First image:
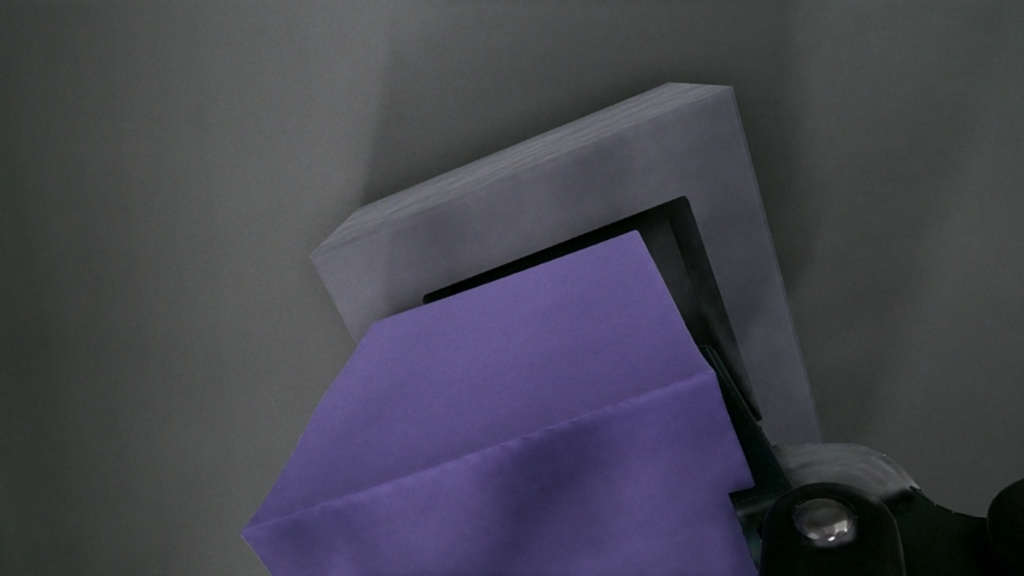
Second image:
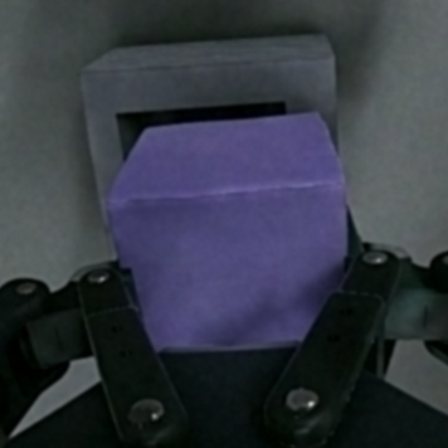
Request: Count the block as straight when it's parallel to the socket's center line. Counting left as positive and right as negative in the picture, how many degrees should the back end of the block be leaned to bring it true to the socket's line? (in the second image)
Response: 5°
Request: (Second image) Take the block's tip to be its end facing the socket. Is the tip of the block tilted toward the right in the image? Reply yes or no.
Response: no
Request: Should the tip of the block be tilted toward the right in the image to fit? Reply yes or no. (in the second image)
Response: yes
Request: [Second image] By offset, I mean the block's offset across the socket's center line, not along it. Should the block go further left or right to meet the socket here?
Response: left
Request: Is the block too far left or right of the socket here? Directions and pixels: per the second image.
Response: right
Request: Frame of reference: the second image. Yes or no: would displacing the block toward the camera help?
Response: No
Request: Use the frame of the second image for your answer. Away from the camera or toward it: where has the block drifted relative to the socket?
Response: Toward it
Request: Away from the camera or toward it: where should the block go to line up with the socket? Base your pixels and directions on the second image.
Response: Away from it
